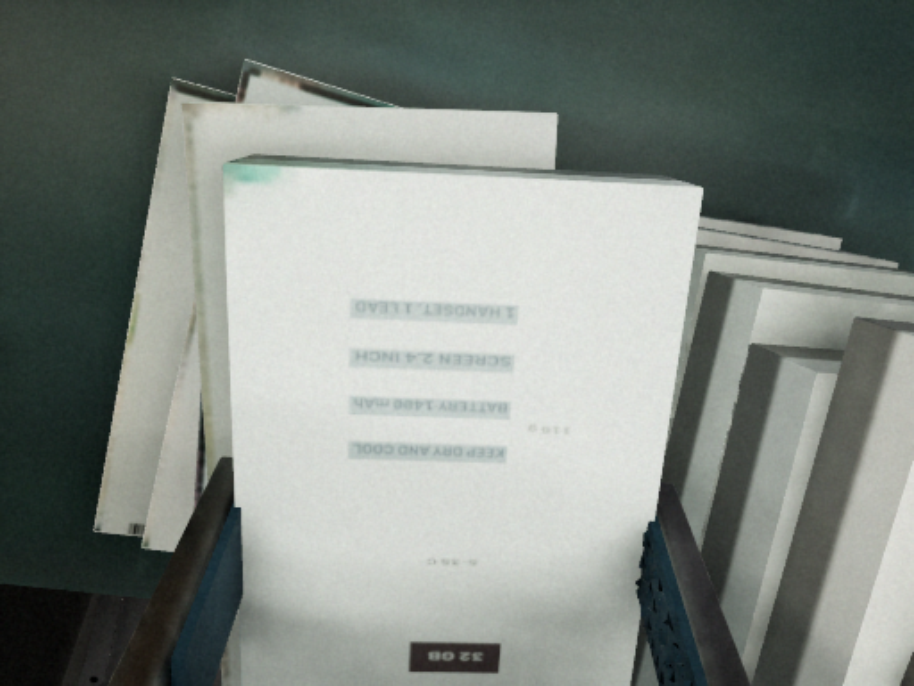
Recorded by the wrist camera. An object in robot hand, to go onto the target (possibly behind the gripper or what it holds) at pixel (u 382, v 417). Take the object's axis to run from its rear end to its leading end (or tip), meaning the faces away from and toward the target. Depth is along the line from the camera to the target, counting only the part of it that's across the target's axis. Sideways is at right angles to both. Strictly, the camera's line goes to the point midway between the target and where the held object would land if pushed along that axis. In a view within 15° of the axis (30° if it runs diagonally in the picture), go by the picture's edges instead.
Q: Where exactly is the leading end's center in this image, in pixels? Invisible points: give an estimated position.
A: (443, 489)

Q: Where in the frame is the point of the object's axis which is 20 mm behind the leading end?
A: (445, 534)

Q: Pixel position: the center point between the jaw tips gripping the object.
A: (445, 503)

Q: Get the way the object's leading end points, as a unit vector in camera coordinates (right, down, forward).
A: [-0.04, -0.30, 0.95]

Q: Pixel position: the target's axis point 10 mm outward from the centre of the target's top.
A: (388, 432)

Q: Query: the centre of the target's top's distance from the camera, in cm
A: 19.9 cm

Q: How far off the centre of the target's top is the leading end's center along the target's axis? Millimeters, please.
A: 20 mm

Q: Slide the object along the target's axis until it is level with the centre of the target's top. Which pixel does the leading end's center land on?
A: (425, 455)

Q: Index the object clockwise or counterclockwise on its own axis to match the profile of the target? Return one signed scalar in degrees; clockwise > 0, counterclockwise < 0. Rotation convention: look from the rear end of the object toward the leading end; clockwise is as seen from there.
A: -1.5

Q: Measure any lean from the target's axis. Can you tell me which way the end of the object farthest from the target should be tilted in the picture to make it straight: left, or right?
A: Right

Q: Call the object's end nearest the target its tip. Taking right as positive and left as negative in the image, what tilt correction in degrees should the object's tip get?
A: -11.6°

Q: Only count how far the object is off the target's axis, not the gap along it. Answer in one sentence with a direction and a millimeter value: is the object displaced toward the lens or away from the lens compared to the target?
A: It is displaced 15 mm away from the lens.

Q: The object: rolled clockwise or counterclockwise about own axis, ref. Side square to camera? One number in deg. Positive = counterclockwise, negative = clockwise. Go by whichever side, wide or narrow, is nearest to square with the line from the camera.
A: -5.5
